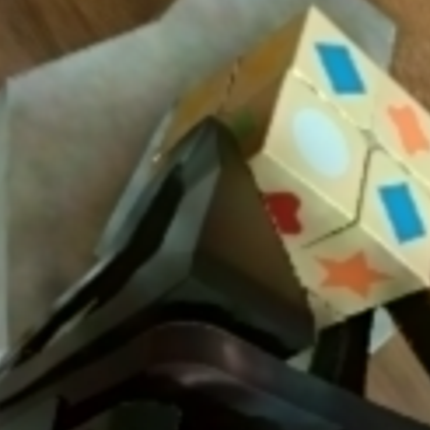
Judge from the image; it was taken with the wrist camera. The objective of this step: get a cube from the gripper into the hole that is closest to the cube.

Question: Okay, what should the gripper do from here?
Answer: Tilt the cube's rear end 2 deg toward the bottom of the picture and 12 deg nearer to the camera, pivoting on its leading end. Shift the cube 3 mm further from the camera. Then guide it straight in.

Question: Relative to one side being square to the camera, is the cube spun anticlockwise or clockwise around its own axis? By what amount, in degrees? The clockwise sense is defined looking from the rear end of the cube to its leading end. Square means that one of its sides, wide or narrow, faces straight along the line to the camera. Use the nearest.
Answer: anticlockwise, 33 deg

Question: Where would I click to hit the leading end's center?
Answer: (224, 218)

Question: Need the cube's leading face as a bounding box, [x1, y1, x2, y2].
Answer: [116, 96, 308, 346]

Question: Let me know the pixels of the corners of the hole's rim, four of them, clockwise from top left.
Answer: (176, 94), (319, 194), (260, 353), (92, 253)

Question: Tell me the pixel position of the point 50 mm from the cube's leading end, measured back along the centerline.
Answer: (371, 137)

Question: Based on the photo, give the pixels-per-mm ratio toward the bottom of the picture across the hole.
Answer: 3.7

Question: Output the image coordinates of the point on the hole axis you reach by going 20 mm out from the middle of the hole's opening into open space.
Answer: (257, 203)

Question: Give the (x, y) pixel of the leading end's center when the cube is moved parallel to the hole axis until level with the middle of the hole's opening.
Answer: (208, 226)
